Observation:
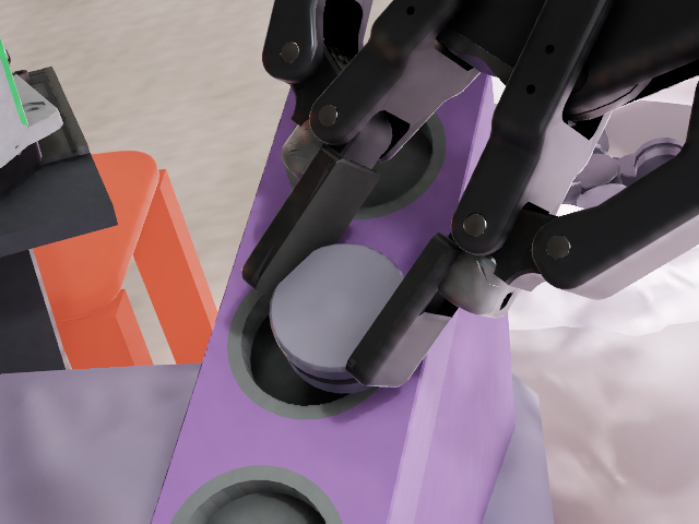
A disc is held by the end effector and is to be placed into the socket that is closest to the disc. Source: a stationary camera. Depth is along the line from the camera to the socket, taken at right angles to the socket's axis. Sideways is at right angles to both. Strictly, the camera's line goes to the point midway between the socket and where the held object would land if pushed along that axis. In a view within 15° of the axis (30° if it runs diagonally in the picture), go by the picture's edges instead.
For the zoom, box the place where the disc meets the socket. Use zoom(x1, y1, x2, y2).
zoom(190, 114, 600, 524)
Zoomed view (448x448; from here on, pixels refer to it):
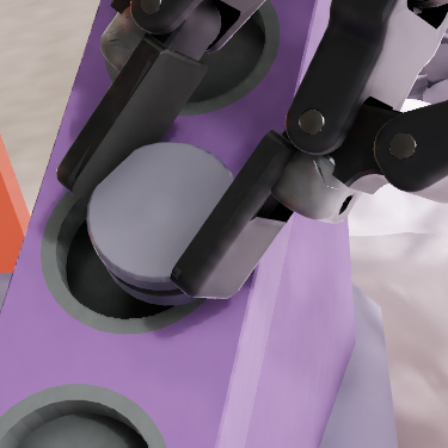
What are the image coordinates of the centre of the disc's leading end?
(174, 238)
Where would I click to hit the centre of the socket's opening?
(134, 242)
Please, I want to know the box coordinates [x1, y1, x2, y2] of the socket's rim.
[56, 171, 215, 318]
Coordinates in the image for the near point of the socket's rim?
(164, 311)
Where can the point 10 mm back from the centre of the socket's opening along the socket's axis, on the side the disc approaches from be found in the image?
(126, 223)
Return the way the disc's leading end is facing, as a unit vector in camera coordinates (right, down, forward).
[0.16, 0.47, 0.87]
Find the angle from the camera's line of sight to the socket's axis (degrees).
28°
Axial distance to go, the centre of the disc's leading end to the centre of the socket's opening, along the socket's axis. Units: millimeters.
2 mm
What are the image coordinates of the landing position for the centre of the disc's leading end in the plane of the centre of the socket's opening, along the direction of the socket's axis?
(176, 242)
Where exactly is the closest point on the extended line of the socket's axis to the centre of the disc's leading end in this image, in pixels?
(133, 239)
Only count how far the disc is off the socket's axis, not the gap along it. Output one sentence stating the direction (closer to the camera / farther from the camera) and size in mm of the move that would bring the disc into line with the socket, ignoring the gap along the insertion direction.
Move it 4 mm farther from the camera.
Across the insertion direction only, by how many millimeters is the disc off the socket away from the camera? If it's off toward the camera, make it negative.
-4 mm
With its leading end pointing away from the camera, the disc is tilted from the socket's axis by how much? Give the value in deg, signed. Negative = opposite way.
1
